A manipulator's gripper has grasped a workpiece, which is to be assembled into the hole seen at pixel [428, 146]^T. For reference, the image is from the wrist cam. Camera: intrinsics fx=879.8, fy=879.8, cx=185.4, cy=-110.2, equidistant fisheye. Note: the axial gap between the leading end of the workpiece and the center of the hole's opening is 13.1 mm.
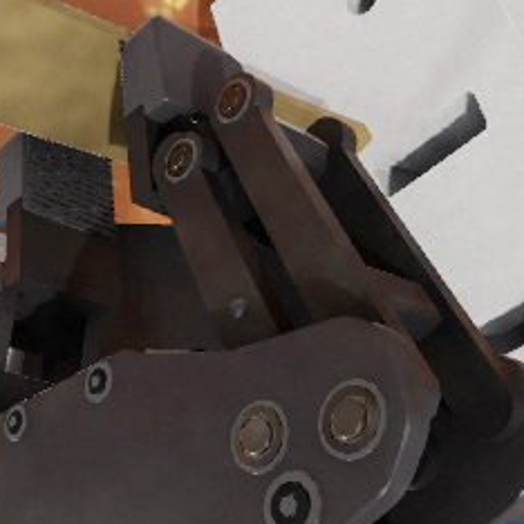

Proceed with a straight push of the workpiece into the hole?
Not yet. Swing the workpiece's back end 3° toward the bottom of the picture, pivoting on its leading end. Roll it 11° clockwise, as seen from its back end. Move the workpiece 8.8 mm toward the top of the picture and 11.7 mm toward the viewer. Then slide it straight in.
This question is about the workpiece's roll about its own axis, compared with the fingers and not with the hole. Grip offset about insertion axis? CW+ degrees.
-10°
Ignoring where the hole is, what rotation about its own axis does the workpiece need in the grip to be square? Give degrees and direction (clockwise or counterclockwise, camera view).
10° clockwise
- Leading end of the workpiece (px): [333, 168]
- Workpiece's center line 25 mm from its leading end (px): [245, 141]
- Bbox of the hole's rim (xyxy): [371, 88, 489, 200]
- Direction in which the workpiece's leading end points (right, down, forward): [0.74, 0.41, 0.54]
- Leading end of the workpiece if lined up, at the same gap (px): [389, 135]
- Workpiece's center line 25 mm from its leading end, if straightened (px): [243, 148]
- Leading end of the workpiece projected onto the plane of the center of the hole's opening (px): [374, 177]
